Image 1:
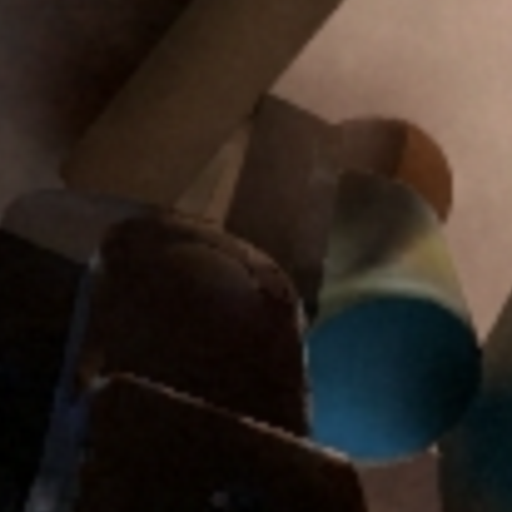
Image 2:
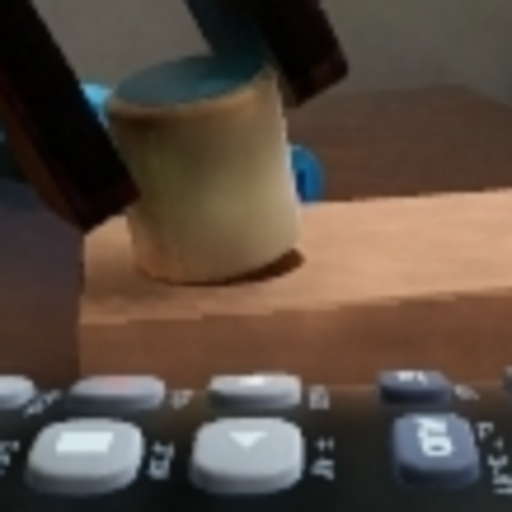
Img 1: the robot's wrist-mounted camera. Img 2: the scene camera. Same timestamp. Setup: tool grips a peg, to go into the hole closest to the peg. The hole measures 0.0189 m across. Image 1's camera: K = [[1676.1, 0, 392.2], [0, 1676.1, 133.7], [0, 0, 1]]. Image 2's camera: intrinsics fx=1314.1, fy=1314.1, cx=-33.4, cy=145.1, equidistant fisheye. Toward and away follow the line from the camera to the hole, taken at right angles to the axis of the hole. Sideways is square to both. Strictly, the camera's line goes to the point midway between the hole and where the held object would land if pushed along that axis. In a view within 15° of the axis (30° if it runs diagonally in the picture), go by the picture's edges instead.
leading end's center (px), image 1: (342, 253)
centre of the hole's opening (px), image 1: (355, 210)
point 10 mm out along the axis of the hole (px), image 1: (396, 270)
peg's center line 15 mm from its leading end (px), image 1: (367, 357)
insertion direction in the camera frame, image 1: [-0.36, -0.47, 0.81]
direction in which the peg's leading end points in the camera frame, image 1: [-0.16, -0.50, 0.85]
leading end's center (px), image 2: (219, 245)
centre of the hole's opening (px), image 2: (218, 261)
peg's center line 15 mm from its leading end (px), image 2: (193, 115)
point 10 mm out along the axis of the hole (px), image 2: (214, 172)
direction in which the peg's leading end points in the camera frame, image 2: [0.25, 0.92, 0.29]
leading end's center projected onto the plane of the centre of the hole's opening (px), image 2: (220, 269)
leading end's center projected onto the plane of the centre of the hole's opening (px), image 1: (332, 237)
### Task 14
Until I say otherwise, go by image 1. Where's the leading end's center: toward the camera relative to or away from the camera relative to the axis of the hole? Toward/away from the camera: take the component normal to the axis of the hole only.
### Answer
away
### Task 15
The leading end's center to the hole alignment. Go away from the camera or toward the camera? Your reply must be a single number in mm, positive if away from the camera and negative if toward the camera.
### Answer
-1.1
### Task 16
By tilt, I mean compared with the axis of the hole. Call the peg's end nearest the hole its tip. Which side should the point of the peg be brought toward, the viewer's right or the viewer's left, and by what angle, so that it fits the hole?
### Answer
The viewer's left, 11°
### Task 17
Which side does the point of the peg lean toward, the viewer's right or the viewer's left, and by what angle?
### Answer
The viewer's right, 11°
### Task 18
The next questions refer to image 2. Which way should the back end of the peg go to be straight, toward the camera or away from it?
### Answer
Away from the camera, by 9°.
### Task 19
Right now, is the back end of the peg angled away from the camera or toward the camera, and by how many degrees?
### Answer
Toward the camera, 9 degrees
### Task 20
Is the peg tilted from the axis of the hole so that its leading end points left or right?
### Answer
right
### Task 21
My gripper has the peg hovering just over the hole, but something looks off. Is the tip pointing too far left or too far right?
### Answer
Too far right.
